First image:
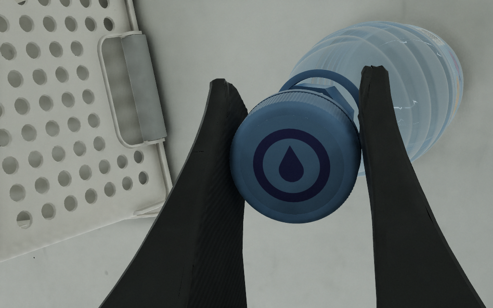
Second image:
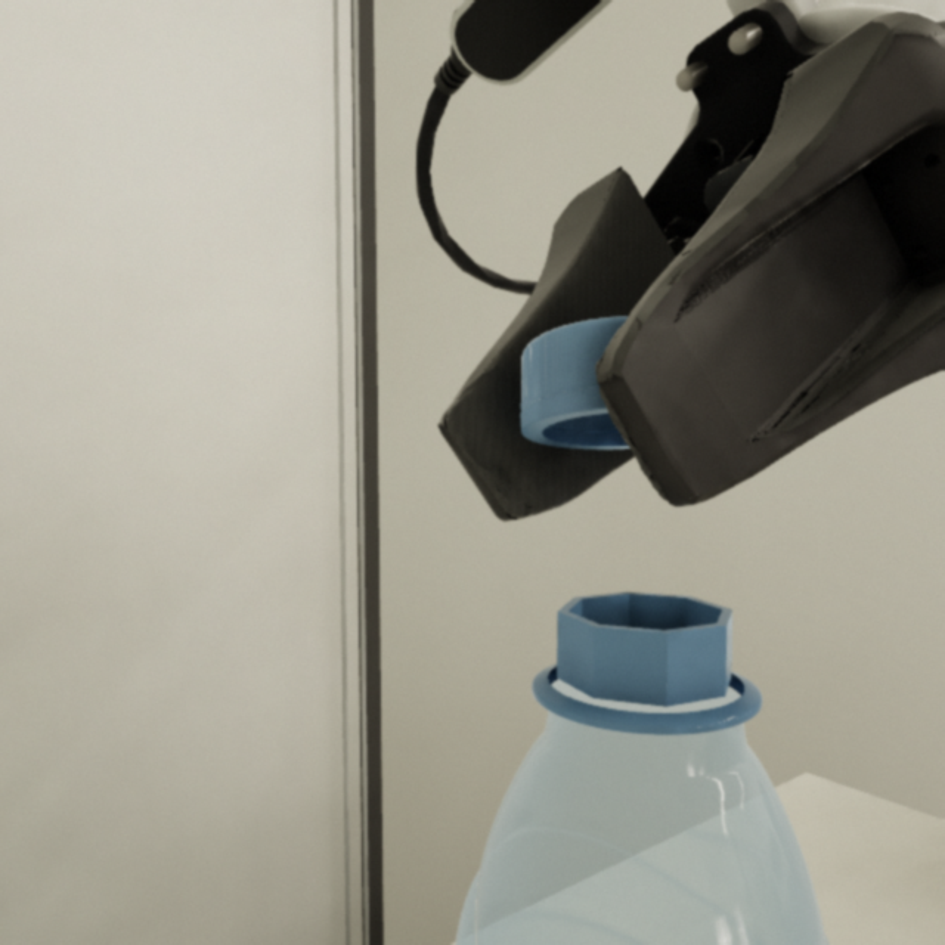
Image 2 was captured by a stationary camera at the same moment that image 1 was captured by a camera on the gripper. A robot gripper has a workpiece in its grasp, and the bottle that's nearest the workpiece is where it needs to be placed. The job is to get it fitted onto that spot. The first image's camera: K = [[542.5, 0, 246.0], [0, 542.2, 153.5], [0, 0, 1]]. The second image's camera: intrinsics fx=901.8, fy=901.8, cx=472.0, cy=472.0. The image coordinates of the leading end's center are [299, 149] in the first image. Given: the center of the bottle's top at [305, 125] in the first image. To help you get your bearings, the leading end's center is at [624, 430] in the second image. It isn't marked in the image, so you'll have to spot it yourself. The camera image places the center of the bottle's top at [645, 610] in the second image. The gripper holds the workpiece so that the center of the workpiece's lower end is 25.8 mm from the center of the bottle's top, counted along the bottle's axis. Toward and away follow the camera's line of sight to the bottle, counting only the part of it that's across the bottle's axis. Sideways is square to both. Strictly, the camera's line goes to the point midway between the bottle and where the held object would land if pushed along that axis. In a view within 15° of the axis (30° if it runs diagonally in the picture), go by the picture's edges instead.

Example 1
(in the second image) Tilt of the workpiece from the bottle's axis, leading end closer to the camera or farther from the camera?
Closer

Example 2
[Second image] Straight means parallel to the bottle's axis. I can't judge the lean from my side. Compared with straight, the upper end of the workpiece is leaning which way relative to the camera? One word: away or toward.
away

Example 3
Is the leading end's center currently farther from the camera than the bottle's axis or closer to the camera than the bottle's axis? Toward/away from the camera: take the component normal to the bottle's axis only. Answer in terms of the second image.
Farther

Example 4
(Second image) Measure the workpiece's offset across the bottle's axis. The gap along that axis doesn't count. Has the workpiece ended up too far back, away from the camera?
Yes
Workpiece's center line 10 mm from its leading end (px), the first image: [293, 161]
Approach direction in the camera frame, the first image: [0.44, -0.19, 0.88]
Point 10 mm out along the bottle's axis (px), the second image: [646, 542]
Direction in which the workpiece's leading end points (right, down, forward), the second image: [0.01, 0.99, -0.16]
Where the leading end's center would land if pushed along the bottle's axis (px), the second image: [622, 599]
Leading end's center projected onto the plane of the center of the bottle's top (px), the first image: [329, 133]

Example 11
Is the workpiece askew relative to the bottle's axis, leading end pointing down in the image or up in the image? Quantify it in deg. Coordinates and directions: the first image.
Up, 11°

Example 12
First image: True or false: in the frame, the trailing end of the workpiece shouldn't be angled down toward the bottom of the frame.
True
